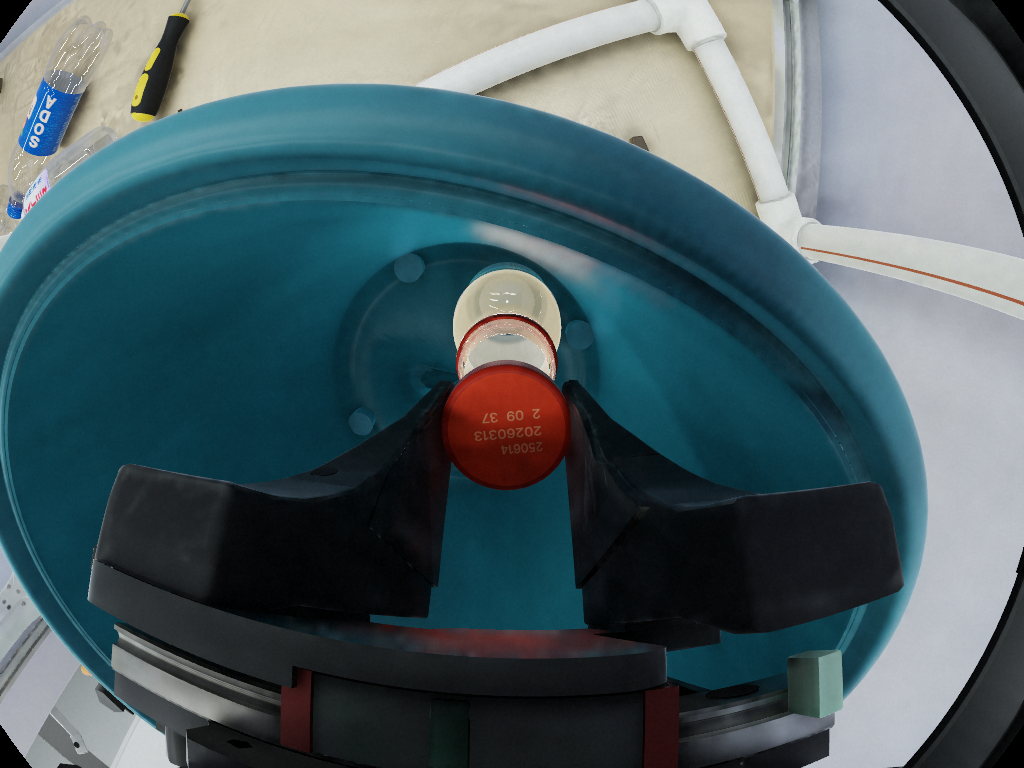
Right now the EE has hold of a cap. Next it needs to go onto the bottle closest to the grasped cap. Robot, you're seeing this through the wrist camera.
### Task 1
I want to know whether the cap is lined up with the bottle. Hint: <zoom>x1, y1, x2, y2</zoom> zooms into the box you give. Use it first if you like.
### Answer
<zoom>380, 280, 620, 520</zoom>
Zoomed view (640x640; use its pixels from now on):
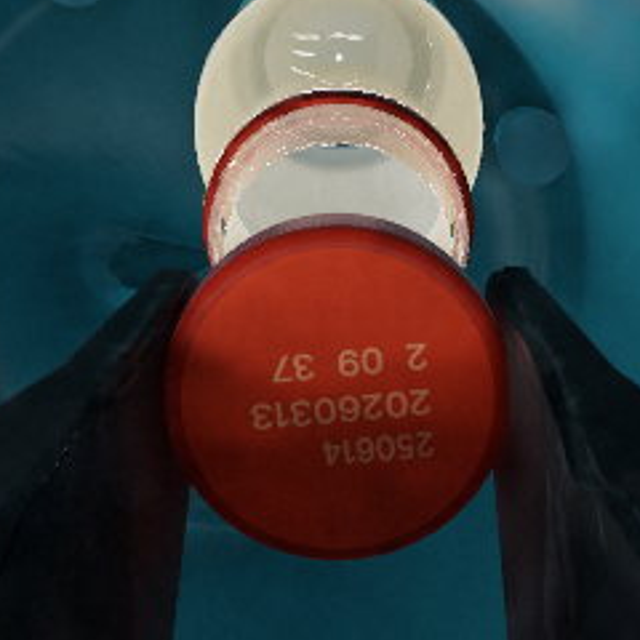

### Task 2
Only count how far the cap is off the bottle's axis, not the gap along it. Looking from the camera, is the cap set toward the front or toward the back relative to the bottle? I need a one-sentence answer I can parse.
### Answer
It is set toward the back.

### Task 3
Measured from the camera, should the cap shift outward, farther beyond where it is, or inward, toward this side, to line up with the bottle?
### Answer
Inward

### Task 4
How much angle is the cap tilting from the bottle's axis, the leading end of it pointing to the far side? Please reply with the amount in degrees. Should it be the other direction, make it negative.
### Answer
+12

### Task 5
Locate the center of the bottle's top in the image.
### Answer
(337, 254)

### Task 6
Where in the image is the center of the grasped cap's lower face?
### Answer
(337, 377)

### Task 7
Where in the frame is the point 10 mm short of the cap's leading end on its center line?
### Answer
(337, 399)

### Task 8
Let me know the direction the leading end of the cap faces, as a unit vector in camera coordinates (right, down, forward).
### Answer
[-0.02, -0.17, 0.99]

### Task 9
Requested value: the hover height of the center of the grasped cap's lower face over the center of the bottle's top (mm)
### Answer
26.0 mm

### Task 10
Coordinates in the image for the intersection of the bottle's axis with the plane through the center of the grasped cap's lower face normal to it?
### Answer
(337, 331)

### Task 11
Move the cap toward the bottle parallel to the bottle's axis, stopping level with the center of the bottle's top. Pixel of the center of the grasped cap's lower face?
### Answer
(337, 294)
